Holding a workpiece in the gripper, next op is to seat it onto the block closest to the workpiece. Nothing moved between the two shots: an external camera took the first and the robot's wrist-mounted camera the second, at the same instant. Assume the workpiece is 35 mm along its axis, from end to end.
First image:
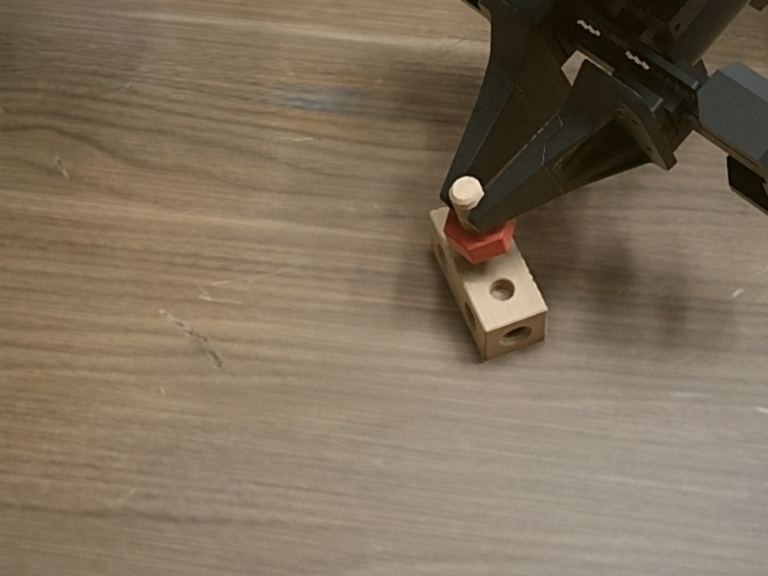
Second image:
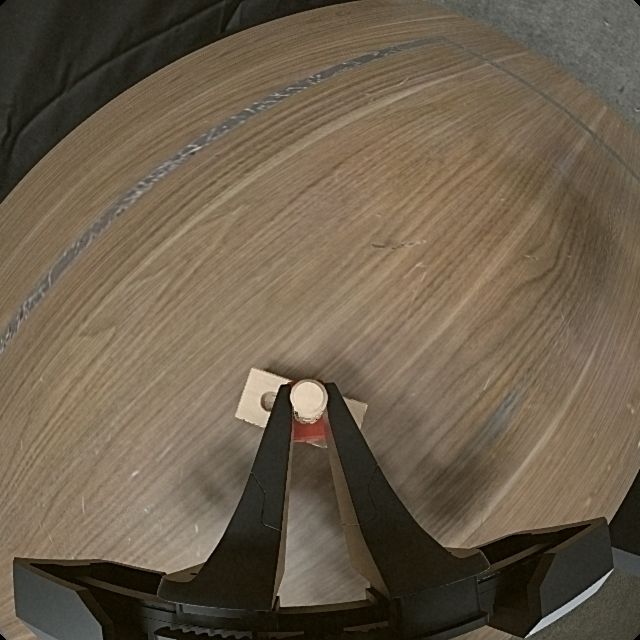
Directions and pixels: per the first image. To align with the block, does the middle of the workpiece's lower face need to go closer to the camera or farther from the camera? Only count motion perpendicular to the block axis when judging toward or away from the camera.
closer
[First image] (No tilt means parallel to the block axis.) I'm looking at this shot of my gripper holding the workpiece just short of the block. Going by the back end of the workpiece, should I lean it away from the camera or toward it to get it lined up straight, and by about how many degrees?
Away from the camera, 2°
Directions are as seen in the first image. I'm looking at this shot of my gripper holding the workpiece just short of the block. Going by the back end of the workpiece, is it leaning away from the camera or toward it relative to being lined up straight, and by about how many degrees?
Toward the camera, 2°
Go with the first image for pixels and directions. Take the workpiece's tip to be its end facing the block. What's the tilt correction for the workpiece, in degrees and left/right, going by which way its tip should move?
12° left
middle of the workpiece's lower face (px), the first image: [482, 233]
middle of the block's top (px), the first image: [487, 259]
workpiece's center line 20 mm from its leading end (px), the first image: [472, 208]
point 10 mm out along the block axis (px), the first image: [487, 246]
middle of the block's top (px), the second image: [299, 411]
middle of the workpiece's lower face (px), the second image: [306, 414]
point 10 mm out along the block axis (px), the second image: [297, 411]
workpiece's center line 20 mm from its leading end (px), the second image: [307, 404]
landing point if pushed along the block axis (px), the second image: [308, 414]
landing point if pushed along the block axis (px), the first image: [482, 250]
